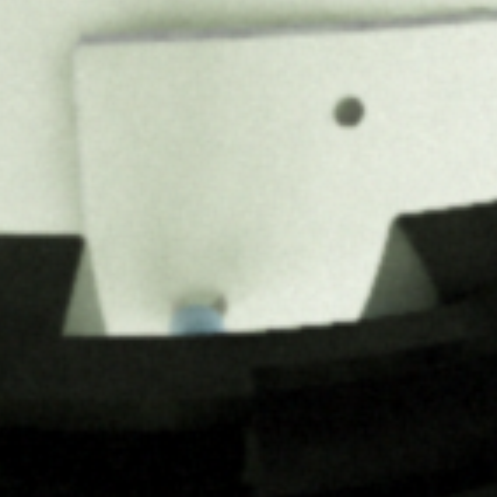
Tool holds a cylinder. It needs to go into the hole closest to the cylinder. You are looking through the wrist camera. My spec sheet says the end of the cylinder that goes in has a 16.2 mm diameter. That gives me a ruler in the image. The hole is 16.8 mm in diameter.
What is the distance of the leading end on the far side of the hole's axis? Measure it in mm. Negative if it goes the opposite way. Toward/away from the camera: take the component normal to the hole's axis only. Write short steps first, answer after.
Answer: Leading end at [196, 330], hole at [199, 308]
Gap along the axis ≈ 14.4 mm
Pushed straight in, it lands at [193, 304]
Its miss has a component of 5.1 px toward the camera
Scale that way ≈ 2.77 px/mm
Offset = 5.1 / 2.77 = 1.8 mm
Answer: -1.8
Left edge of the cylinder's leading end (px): [167, 333]
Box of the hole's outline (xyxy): [171, 285, 227, 331]
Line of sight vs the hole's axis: 31°
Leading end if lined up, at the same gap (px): [203, 334]
